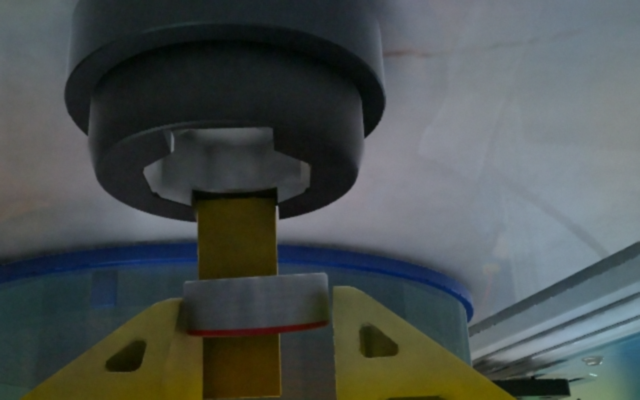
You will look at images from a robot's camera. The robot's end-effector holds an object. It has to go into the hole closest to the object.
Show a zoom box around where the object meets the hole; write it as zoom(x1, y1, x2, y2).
zoom(50, 30, 420, 400)
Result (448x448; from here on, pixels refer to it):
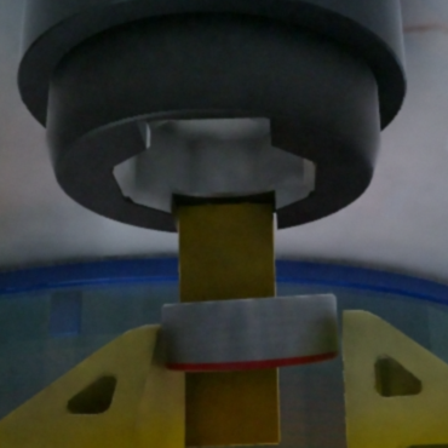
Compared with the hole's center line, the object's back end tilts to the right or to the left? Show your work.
Leading end at (249, 299)
10 mm back along its center line: (253, 378)
If it were straight, that would be at (250, 377)
The difference has a component of 3.7 px to the right
At about 8.07 px/mm, that's 3.7 / 8.07 = 0.5 mm
Its back end leans asin(0.5 / 10) = 3° that way, so its leading end points to the left
=> right
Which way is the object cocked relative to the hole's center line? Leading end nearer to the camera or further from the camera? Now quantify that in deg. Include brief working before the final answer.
If it were straight, the object would be seen about 74° from end-on
It's seen about 90° from end-on
Its back end leans 90 - 74 = 16° further from the camera, so its leading end points nearer to the camera
=> 16° nearer
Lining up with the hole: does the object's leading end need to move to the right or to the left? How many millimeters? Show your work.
Leading end at (249, 299), hole at (215, 177)
Gap along the axis ≈ 15.7 mm
Pushed straight in, it lands at (247, 185)
Its miss has a component of 32.2 px to the right
Scale that way ≈ 7.63 px/mm
Offset = 32.2 / 7.63 = 4.2 mm
=> 4.2 mm left
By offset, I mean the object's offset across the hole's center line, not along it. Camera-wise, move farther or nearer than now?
Nearer
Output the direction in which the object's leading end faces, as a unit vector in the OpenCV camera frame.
[-0.06, -0.99, 0.09]
